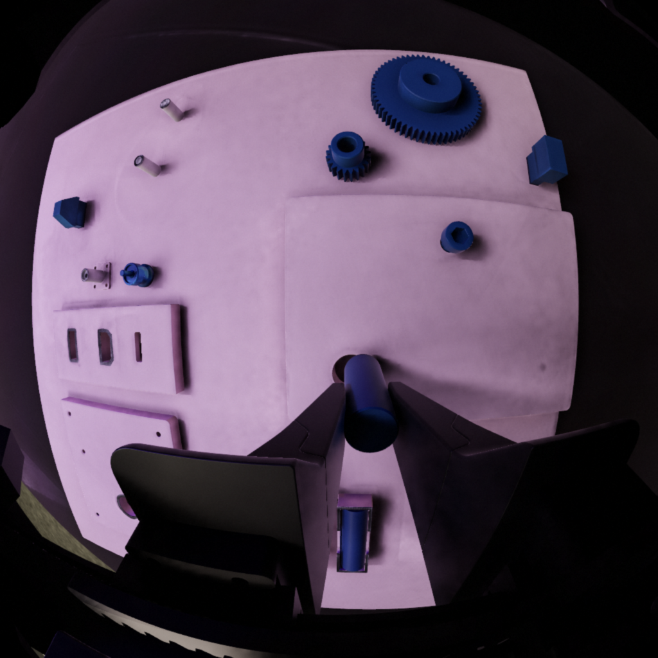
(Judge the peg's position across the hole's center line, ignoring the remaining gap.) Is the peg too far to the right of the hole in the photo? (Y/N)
Y
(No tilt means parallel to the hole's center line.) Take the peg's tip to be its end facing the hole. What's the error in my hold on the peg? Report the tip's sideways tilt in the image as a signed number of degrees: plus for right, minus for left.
-2.7°
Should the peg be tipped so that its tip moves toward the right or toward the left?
Its tip should move toward the right.
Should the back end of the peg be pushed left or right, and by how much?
Left, 2.7°
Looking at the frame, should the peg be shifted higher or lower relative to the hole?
Lower
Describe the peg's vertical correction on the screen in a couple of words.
Move it down
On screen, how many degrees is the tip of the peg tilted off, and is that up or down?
9.0°, up
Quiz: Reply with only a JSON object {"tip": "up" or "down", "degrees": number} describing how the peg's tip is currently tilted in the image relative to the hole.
{"tip": "up", "degrees": 9.0}
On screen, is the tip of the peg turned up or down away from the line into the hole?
up
